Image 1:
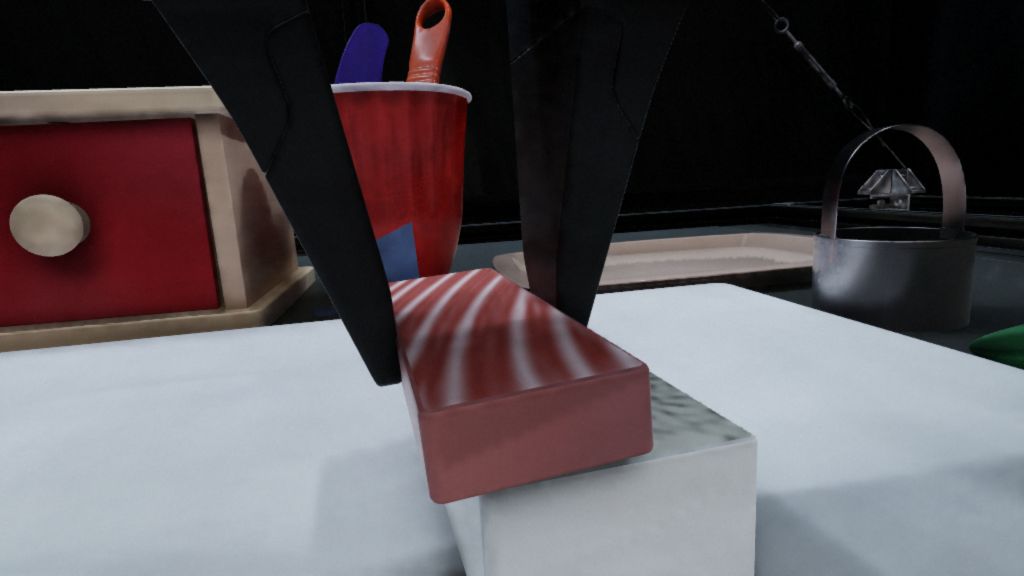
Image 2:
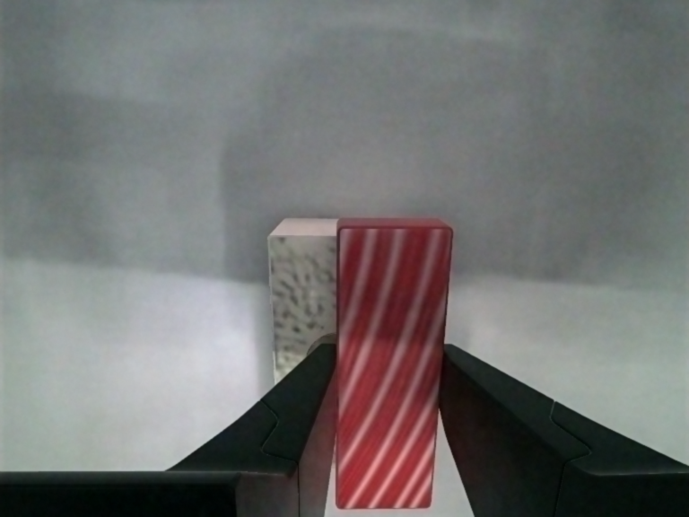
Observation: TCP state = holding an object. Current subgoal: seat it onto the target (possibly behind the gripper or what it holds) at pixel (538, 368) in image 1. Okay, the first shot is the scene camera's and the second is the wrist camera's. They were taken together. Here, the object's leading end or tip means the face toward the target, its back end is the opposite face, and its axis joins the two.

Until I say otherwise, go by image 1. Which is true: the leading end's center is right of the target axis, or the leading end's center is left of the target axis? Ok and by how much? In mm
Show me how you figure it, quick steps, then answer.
Leading end at x=477, y=373, target at x=538, y=368
Gap along the axis ≈ 1.5 mm
Pushed straight on, it lands at x=478, y=382
Its miss has a component of 60.9 px left
Scale that way ≈ 5.82 px/mm
Offset = 60.9 / 5.82 = 10.5 mm
Final answer: left, 10.5 mm
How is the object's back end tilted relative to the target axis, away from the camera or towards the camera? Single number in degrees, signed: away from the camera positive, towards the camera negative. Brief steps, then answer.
If it were straight, the object would be seen about 71° from end-on
It's seen about 70° from end-on
Its back end leans 71 - 70 = 1° towards the camera, so its leading end points away from the camera
Final answer: -1
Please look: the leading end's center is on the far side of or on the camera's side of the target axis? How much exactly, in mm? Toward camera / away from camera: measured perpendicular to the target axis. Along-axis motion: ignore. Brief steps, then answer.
Image 1: leading end at x=477, y=373, target at x=538, y=368
Image 2: leading end at x=383, y=359, target at x=340, y=364
Let g be the gap along the axis, d the offset away from image 1's camera, and s the offset to the right in image 1
s ≈ -10.5 mm
In image 1 it looks -0.5 mm out along the axis: 0.95 g + 0.32 d + 0.02 s = -0.5
In image 2 it looks -2.3 mm out along the axis: 0.51 g + 0.85 d - 0.15 s = -2.3
Solving: g = 1.5 mm, d = -5.5 mm
Final answer: camera's side, 5.5 mm
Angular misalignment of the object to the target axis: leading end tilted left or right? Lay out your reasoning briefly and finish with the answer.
Leading end at x=477, y=373
10 mm back along its center line: x=470, y=315
If it were straight, that would be at x=473, y=315
The difference has a component of 3.2 px left
At about 6.14 px/mm, that's 3.2 / 6.14 = 0.5 mm
Its back end leans asin(0.5 / 10) = 3° that way, so its leading end points right
Final answer: right
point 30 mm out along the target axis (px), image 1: x=530, y=196
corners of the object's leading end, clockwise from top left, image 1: x=388, y=331, x=496, y=312, x=659, y=460, x=433, y=517
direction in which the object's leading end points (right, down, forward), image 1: [0.11, 0.97, 0.21]
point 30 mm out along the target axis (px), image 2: x=333, y=443
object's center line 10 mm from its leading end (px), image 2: x=388, y=380
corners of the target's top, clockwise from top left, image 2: x=265, y=234, x=416, y=236, x=403, y=474, x=277, y=470
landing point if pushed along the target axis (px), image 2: x=383, y=356
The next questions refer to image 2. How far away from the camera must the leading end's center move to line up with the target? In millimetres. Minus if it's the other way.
+2.4
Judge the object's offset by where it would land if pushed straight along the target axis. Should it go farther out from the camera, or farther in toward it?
Farther out from the camera, 2.4 mm.
